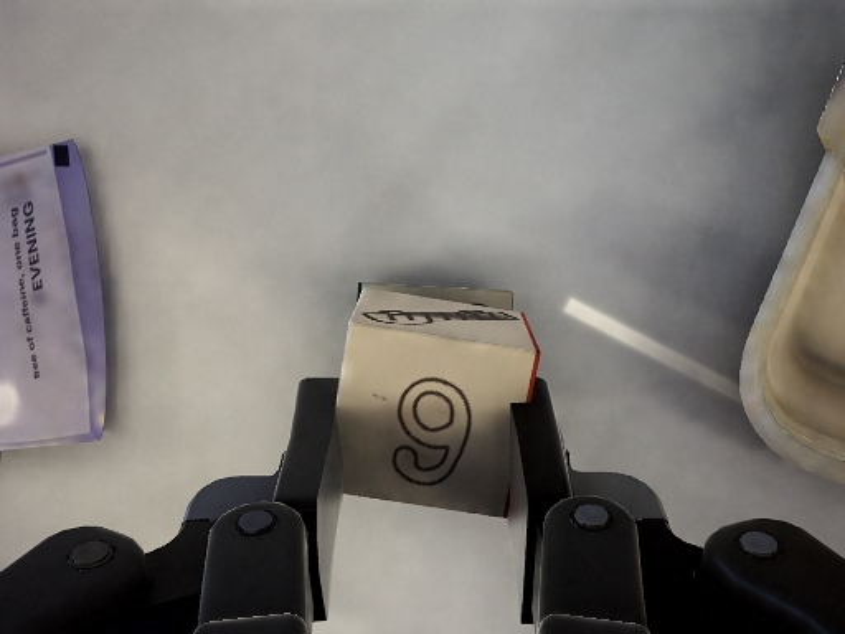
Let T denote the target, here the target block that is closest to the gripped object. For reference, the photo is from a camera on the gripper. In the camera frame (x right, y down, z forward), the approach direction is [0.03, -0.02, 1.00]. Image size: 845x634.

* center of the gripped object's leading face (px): (430, 372)
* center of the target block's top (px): (431, 360)
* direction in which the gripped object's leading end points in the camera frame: [0.00, -0.21, 0.98]
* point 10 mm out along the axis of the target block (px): (430, 363)
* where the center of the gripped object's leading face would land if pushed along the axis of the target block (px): (431, 369)
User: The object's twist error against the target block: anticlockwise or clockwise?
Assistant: The twist error is clockwise.
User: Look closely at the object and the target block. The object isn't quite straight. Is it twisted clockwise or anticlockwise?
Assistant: clockwise
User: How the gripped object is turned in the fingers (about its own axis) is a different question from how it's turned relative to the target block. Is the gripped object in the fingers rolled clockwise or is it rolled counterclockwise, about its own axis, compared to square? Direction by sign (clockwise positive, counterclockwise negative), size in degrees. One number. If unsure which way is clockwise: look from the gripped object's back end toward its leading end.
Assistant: 9.6
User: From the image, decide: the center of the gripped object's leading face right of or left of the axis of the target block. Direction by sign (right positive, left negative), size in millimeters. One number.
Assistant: 0
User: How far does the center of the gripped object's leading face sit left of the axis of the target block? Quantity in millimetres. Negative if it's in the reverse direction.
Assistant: 0
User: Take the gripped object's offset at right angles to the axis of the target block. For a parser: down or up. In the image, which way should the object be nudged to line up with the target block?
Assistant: up
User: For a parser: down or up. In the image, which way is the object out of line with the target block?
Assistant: down
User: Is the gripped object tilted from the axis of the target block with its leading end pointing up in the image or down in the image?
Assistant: up
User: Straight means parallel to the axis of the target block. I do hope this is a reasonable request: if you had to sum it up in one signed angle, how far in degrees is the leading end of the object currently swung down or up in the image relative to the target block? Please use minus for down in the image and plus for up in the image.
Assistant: +11.2°
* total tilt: 11.3°
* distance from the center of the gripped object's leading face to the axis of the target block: 2 mm
